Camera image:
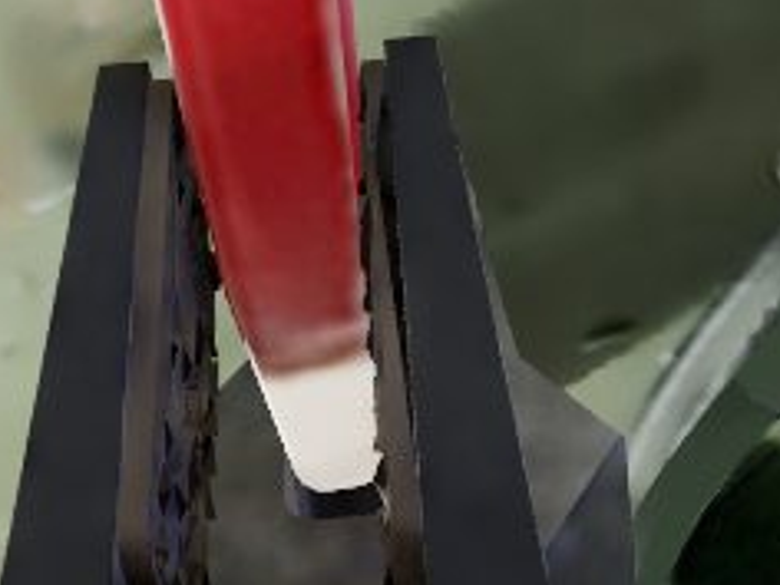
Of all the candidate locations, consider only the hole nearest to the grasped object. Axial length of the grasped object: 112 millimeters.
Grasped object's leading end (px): (342, 455)
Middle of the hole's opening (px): (368, 461)
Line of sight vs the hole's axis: 52°
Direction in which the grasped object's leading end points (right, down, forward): [0.17, 0.85, 0.50]
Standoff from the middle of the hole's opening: 1.4 mm
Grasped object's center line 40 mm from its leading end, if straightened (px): (273, 67)
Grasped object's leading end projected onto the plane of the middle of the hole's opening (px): (345, 467)
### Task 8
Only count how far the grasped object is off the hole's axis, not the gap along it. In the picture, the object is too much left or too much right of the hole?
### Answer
Too much left
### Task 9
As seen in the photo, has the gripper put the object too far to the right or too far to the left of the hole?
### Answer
It has put it too far to the left.
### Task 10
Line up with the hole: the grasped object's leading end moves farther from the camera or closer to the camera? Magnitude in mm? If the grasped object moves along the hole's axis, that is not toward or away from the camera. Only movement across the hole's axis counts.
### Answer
Farther, 0.3 mm
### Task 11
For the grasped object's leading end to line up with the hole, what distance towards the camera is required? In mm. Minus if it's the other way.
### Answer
-0.3
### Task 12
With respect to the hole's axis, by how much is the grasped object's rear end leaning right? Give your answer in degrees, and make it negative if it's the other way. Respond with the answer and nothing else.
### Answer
0
